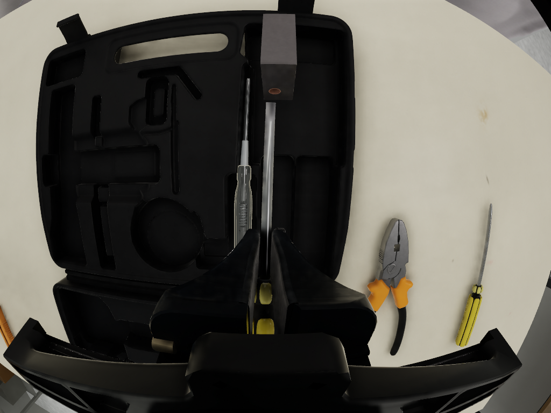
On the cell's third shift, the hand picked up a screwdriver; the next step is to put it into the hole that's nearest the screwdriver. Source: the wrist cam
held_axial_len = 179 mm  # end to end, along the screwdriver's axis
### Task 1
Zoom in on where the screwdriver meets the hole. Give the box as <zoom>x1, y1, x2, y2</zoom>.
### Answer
<zoom>220, 70, 320, 170</zoom>
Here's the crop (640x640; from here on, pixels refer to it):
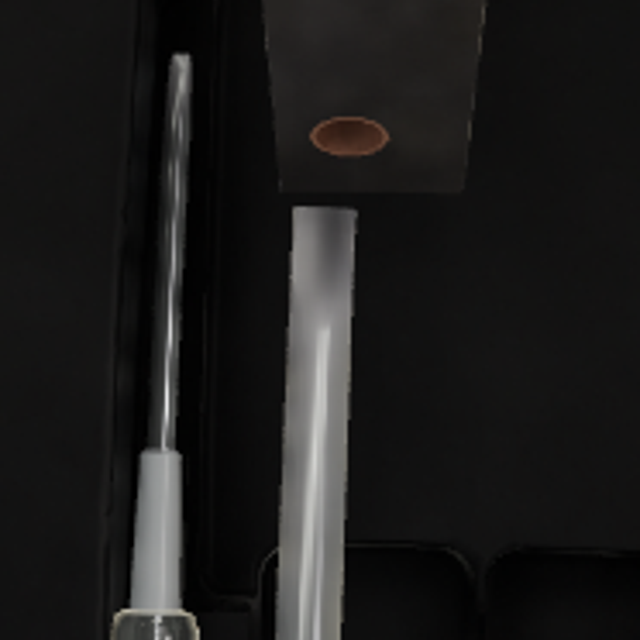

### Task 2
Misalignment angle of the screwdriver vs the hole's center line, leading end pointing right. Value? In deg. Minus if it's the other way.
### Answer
1

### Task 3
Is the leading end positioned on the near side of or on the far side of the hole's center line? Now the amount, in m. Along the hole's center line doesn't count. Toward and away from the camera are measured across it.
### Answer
0.0001 m to the far side

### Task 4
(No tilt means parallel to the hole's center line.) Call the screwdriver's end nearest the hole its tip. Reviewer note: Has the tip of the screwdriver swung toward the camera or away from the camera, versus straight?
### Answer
The tip has swung 3° toward the camera.

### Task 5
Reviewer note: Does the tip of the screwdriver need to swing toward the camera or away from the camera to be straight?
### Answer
The tip needs to swing 3° away from the camera.

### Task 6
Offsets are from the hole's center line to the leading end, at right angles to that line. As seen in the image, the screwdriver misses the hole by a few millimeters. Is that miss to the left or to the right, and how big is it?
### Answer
To the left, 1.9 mm

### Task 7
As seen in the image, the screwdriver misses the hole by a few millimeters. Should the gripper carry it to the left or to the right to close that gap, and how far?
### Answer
To the right, 1.9 mm

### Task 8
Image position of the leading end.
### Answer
[324, 210]

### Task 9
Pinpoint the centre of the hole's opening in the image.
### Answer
[349, 136]

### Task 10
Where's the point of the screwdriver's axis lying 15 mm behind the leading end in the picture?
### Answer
[317, 378]

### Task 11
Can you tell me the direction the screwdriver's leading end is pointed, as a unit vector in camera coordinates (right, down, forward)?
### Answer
[0.03, -1.00, 0.04]

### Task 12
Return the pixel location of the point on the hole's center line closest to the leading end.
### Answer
[348, 210]

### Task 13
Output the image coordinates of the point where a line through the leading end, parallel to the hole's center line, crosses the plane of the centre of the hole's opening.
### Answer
[326, 136]
